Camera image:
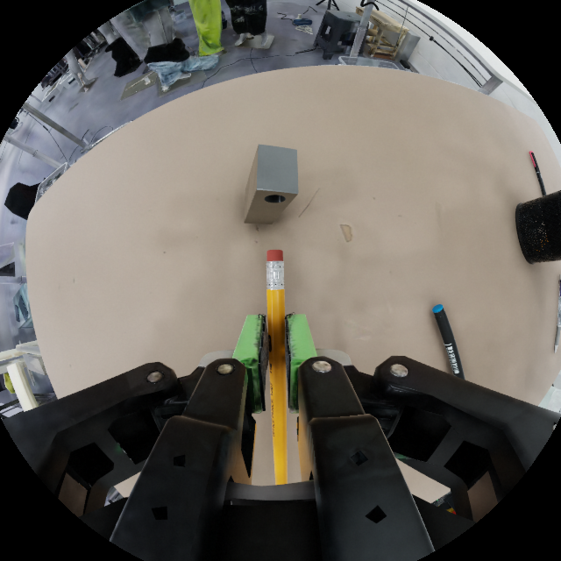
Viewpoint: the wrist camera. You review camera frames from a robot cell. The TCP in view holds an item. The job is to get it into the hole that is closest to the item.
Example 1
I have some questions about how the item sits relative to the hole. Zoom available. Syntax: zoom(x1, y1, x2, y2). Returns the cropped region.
zoom(200, 160, 380, 340)
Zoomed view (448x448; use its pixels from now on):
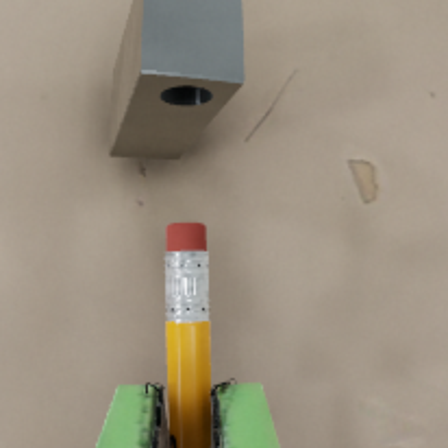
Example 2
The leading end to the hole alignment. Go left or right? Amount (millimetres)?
0.0 mm
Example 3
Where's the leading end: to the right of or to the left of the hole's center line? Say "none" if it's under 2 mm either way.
none
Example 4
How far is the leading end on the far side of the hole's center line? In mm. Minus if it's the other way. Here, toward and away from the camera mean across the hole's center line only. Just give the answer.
-3.1
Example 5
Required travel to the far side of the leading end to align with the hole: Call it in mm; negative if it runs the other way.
+3.1
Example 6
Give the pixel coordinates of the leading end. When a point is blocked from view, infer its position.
(185, 224)
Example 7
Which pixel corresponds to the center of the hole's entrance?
(186, 96)
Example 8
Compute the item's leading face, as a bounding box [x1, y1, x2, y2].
[165, 221, 205, 226]
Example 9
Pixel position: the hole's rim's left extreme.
(159, 96)
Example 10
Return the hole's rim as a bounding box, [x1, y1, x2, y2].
[159, 85, 212, 105]
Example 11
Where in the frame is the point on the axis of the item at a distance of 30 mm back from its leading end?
(189, 396)
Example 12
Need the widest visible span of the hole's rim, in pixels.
53 px
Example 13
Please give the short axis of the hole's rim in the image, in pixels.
20 px
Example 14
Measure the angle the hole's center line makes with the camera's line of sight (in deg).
67.3 deg
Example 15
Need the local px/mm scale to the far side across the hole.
2.0
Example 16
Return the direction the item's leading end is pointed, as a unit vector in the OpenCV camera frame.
[-0.02, -1.00, -0.03]
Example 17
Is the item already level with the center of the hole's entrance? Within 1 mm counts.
no
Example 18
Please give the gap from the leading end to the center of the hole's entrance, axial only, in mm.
25.0 mm
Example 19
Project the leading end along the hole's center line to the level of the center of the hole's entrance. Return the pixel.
(186, 89)
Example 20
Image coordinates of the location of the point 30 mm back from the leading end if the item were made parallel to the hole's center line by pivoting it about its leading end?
(186, 398)
